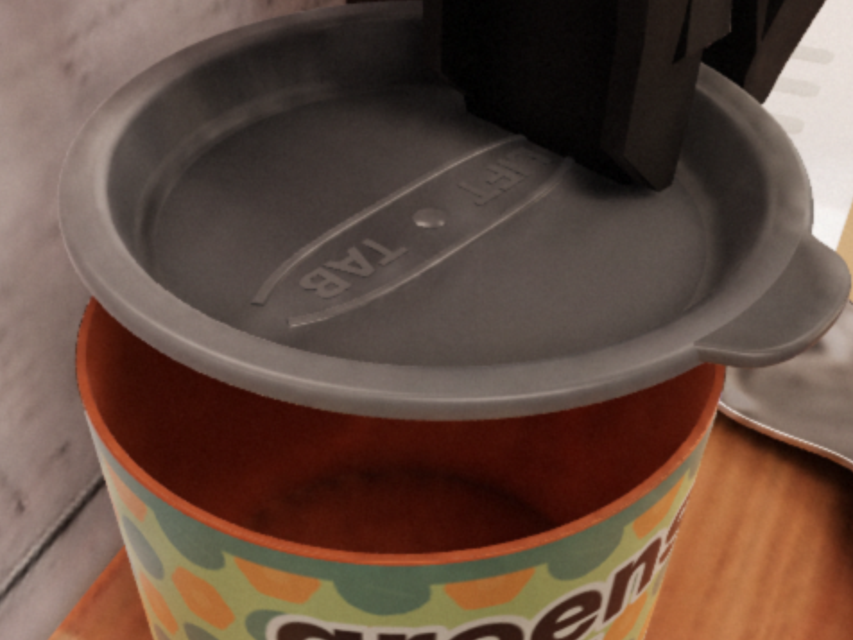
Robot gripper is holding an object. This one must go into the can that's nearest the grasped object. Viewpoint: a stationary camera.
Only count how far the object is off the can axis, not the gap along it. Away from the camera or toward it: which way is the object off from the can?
away

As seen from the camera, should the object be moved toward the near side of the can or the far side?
near

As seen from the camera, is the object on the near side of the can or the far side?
far

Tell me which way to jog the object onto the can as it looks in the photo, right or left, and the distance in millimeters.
Left, 3 millimeters

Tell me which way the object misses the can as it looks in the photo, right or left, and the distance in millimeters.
Right, 3 millimeters
